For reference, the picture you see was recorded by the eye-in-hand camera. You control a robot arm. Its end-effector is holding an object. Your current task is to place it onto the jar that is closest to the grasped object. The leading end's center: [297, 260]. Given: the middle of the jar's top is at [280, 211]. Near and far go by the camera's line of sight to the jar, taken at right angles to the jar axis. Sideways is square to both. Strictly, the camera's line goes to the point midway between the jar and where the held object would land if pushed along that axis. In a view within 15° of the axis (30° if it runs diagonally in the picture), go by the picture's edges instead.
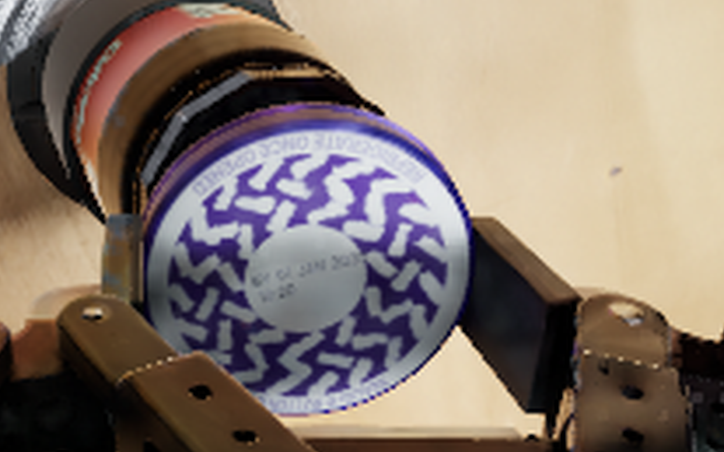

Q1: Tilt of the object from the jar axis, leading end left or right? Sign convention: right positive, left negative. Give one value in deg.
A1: +11

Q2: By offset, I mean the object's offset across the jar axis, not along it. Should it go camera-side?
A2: Yes.

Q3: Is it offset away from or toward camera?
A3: Away

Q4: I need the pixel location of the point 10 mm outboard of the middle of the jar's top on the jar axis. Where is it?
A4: [297, 229]

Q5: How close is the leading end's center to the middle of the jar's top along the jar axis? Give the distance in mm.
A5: 12.9 mm

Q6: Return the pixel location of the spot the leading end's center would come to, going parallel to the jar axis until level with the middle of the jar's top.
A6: [276, 236]

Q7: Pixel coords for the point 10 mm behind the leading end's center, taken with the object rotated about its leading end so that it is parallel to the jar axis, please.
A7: [316, 281]
